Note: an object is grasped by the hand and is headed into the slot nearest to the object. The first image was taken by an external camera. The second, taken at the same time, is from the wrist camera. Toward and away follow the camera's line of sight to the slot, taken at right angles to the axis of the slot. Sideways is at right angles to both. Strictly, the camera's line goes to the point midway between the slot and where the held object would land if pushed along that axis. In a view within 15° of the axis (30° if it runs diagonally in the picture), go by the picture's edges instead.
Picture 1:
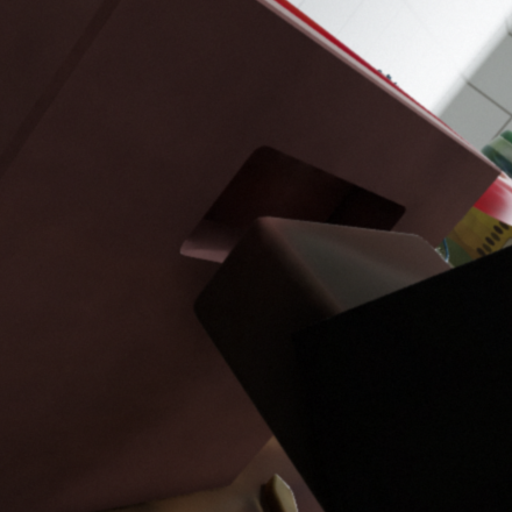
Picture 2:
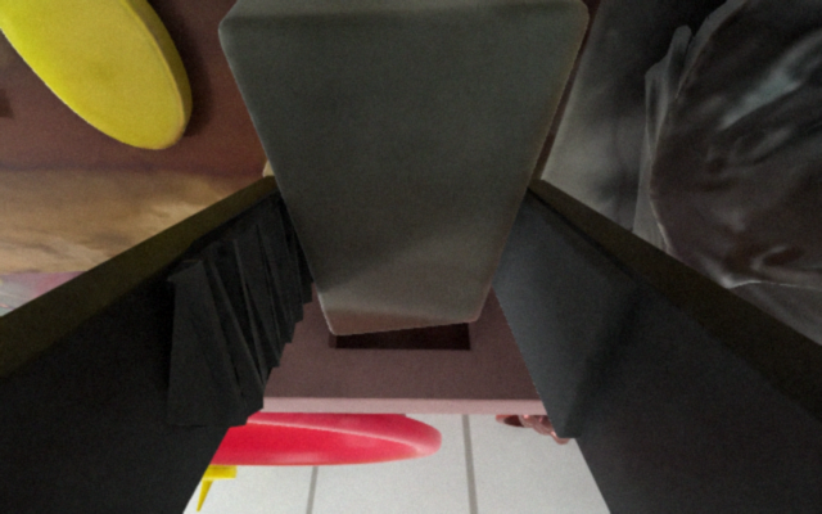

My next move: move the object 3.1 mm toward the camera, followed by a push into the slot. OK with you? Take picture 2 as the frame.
Not yet. Swing the object's rear end 3° toward the camera, pivoting on its leading end. Roll it 7° clockwise, as seen from its rear end. Then make that move, and guide it straight in.
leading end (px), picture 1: (316, 262)
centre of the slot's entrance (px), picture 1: (309, 227)
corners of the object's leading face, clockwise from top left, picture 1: (252, 207), (420, 231), (360, 301), (183, 301)
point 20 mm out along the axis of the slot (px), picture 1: (392, 315)
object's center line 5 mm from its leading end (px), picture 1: (334, 285)
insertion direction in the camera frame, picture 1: [-0.56, -0.60, 0.57]
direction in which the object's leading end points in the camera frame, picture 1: [-0.53, -0.64, 0.56]
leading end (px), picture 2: (402, 306)
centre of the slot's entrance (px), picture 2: (402, 321)
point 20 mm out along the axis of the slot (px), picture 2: (402, 291)
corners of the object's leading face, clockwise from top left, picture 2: (333, 290), (465, 278), (477, 323), (331, 338)
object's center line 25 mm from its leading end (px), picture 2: (402, 259)
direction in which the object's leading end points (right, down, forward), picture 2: [-0.02, 0.63, 0.78]
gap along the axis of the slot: 4.9 mm
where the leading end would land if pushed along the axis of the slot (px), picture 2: (403, 312)
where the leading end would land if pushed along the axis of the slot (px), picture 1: (297, 242)

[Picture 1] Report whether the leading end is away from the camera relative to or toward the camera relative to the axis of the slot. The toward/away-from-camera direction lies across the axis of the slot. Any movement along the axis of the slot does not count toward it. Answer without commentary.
away

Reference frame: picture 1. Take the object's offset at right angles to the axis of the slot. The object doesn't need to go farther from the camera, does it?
No, it doesn't.
